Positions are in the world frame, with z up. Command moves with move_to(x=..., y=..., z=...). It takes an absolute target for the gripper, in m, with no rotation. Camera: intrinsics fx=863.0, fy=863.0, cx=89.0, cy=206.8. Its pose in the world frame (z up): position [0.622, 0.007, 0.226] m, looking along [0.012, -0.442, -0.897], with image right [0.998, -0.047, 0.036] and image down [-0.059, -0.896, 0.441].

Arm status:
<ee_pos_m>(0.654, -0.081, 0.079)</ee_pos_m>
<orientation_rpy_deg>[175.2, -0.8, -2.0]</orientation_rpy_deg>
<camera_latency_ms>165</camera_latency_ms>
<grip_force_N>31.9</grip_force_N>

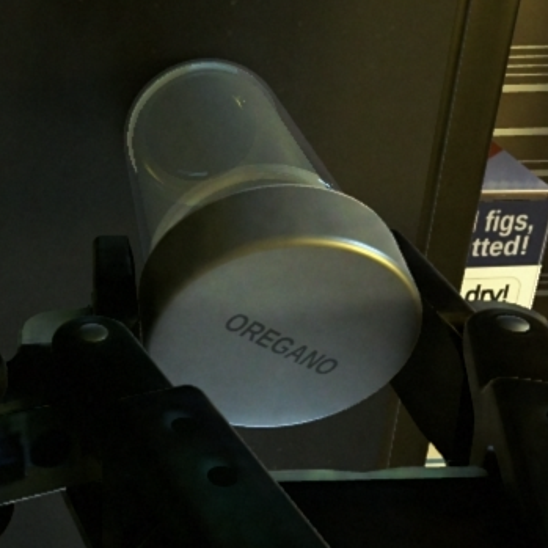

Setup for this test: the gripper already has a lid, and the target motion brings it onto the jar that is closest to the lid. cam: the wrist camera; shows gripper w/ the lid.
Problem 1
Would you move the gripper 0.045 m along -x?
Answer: move_to(x=0.609, y=-0.081, z=0.079)
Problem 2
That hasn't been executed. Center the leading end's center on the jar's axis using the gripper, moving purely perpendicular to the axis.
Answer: move_to(x=0.657, y=-0.090, z=0.079)
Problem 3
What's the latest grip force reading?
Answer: 31.9 N
